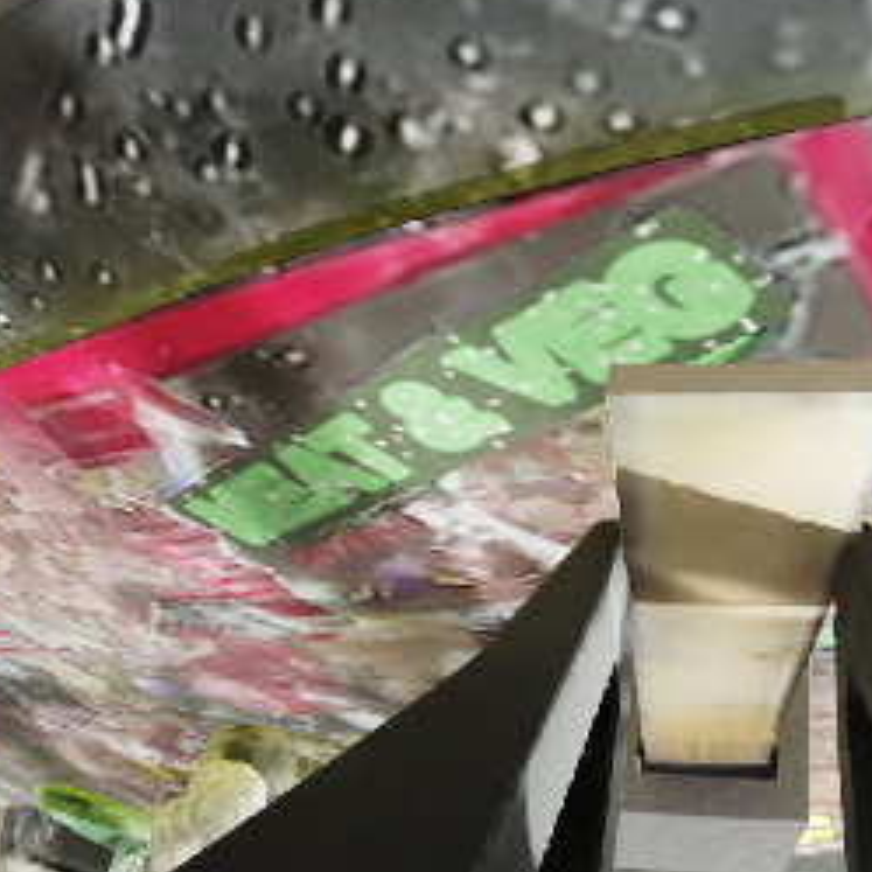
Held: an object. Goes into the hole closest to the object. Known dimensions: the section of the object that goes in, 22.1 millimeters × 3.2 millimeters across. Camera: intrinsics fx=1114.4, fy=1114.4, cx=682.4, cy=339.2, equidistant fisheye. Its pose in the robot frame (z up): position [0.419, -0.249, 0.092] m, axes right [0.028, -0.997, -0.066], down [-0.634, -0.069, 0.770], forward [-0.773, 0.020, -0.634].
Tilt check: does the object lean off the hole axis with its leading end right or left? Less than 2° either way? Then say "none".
none
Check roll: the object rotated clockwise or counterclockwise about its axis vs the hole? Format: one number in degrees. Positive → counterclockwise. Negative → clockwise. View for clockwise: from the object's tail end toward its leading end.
3
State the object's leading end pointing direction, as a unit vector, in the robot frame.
[-0.99, -0.02, -0.11]
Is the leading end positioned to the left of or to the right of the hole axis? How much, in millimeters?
left, 0.3 mm
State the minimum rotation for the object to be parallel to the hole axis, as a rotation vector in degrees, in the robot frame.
[0, 6, -1]
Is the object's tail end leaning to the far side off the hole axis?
no
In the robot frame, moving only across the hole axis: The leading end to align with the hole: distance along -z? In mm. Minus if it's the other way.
0.0
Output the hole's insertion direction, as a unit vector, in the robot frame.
[-1.00, 0.00, 0.00]
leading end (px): (706, 755)
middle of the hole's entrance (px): (707, 759)
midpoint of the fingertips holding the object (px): (734, 565)
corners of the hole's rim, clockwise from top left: (638, 737), (778, 746), (777, 780), (635, 771)
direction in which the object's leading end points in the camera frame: [0.00, 0.55, 0.84]
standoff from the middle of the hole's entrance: 2.5 mm
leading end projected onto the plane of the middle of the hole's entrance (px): (705, 759)
